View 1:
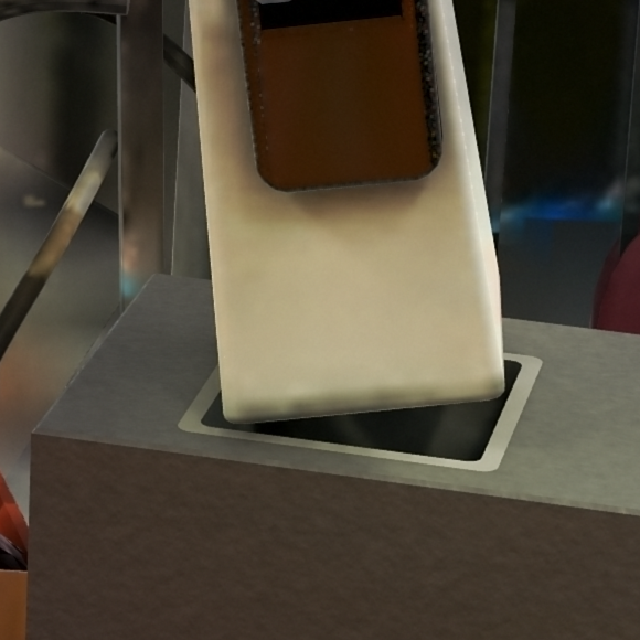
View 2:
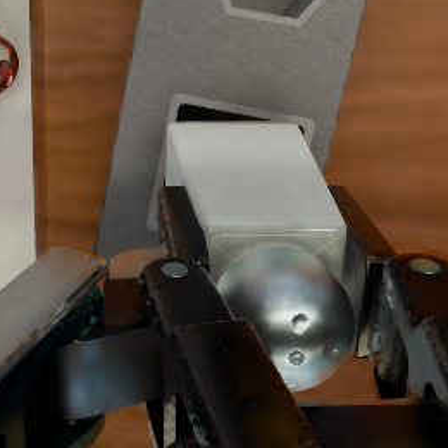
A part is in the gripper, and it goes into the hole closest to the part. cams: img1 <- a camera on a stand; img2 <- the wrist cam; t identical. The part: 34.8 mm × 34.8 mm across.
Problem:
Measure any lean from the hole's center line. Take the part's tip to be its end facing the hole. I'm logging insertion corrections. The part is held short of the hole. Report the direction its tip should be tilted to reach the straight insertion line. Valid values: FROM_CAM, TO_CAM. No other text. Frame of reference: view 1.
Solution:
TO_CAM
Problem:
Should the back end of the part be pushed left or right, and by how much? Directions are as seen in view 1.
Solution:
Right, 10°
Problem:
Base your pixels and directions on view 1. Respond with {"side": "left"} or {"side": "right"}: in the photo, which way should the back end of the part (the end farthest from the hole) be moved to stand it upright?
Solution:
{"side": "right"}
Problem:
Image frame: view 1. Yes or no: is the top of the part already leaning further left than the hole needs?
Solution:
yes
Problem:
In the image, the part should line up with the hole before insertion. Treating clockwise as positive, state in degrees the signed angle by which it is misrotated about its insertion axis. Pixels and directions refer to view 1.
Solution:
-10°
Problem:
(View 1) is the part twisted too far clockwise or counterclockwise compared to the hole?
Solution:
counterclockwise
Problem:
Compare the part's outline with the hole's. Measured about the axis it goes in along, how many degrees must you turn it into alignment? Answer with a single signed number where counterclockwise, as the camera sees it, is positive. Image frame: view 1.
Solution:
-10 degrees
